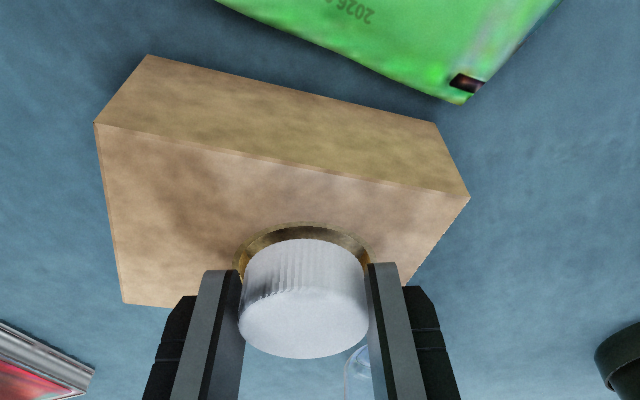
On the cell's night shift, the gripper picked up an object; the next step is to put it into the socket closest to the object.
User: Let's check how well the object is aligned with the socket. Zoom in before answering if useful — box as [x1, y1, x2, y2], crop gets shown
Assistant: [170, 120, 440, 390]
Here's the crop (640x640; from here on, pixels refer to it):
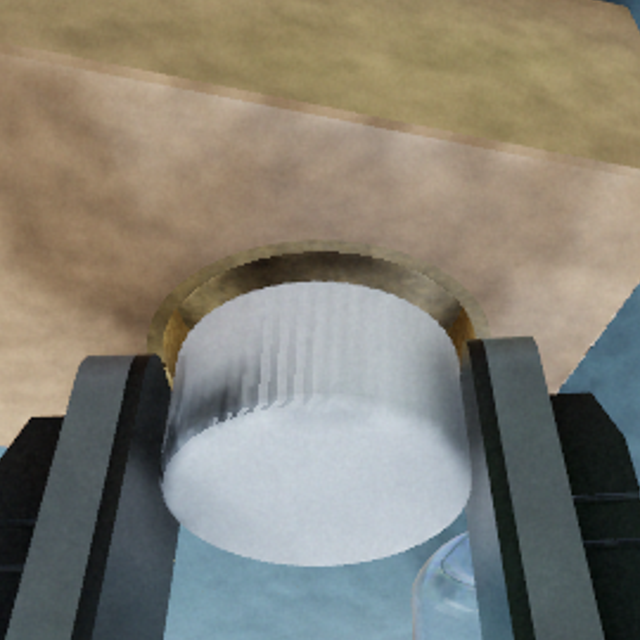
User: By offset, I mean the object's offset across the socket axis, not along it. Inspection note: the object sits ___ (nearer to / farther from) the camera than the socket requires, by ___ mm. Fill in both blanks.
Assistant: Nearer to, 3.7 mm
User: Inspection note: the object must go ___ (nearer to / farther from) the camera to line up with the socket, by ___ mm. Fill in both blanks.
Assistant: Farther from, 3.7 mm
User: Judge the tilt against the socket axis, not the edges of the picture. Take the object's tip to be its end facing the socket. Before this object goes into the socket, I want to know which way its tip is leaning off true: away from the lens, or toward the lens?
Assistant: Away from the lens
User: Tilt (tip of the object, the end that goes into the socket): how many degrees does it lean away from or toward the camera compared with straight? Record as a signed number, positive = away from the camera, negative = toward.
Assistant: 2°
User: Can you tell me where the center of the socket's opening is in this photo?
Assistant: (320, 357)
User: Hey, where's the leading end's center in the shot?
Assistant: (318, 368)
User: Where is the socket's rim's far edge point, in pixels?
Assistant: (320, 440)
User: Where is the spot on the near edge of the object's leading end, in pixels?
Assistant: (318, 272)
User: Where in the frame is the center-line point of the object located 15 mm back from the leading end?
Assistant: (317, 488)
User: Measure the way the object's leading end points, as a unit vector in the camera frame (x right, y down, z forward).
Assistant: [-0.02, -0.66, 0.75]
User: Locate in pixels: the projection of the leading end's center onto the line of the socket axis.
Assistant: (320, 386)
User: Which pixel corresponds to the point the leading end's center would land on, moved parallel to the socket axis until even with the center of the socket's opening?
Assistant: (318, 338)
